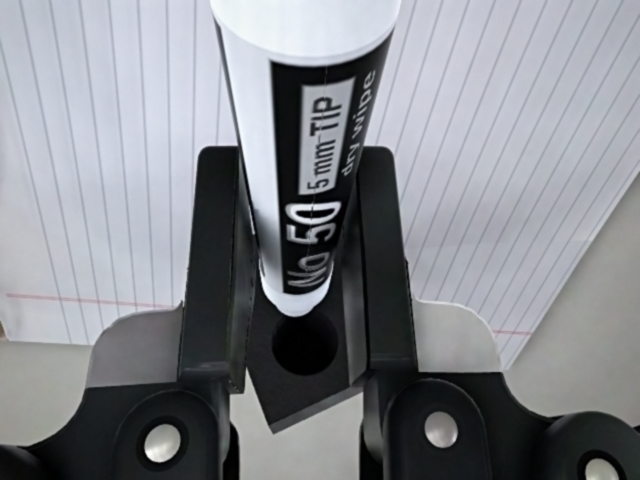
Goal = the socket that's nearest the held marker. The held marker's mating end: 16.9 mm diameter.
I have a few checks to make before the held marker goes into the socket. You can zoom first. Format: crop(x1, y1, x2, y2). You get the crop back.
crop(130, 130, 450, 450)
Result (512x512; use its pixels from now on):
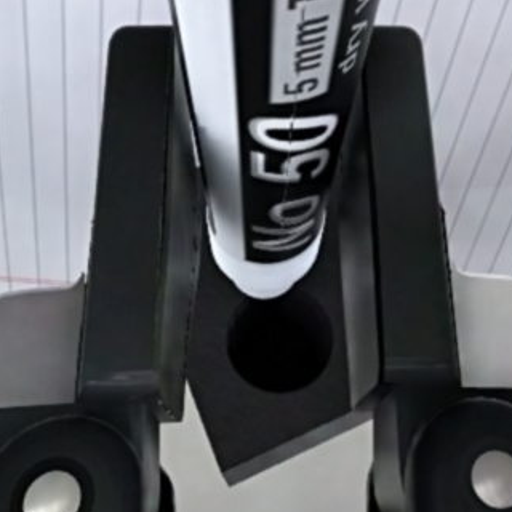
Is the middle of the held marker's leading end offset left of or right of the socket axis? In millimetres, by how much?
left, 3.6 mm
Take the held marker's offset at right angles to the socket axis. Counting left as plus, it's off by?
3.6 mm
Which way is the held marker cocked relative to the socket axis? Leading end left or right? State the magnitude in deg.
0°
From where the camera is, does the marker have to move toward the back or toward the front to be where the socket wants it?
front
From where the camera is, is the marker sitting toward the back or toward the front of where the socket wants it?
back
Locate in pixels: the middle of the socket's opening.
[279, 337]
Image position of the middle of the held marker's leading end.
[264, 264]
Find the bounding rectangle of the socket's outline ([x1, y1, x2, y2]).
[225, 285, 333, 393]
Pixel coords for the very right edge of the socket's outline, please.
[333, 340]
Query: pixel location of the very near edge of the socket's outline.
[276, 393]
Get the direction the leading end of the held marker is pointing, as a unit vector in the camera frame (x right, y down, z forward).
[-0.06, 0.44, 0.90]
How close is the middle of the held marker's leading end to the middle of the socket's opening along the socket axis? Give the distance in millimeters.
Unclear when looking along the axis: about 0 to 11 mm. A look from the side would settle it.
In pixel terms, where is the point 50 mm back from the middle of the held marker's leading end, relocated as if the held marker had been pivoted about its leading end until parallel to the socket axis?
[268, 110]
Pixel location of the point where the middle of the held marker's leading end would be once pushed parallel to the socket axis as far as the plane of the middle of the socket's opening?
[263, 281]
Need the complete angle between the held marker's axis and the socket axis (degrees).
1°
